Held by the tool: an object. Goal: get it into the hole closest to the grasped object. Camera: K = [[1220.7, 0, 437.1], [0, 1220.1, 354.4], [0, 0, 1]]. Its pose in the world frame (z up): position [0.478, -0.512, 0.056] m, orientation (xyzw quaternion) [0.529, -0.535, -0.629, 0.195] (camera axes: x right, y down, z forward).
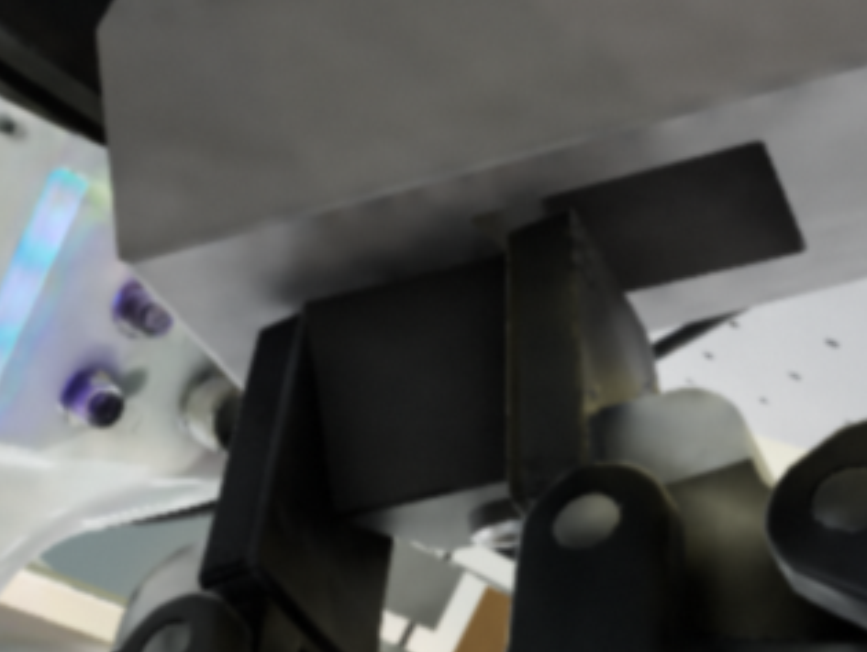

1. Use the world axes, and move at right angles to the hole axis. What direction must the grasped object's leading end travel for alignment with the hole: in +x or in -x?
-x

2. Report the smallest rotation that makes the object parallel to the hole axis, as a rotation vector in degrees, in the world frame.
[1, 0, 0]

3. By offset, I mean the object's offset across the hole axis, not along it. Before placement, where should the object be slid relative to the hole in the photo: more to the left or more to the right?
It should be slid more to the right.

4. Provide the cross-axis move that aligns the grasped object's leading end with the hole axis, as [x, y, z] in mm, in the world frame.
[-3.1, -17.2, -15.0]

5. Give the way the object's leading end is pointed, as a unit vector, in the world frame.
[0.00, 0.65, -0.76]
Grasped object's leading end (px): (462,309)
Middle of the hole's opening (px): (651,235)
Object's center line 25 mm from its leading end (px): (506,514)
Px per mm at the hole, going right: 8.9
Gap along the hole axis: 2 mm
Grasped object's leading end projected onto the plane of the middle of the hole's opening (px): (458,290)
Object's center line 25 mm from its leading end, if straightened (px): (508,514)
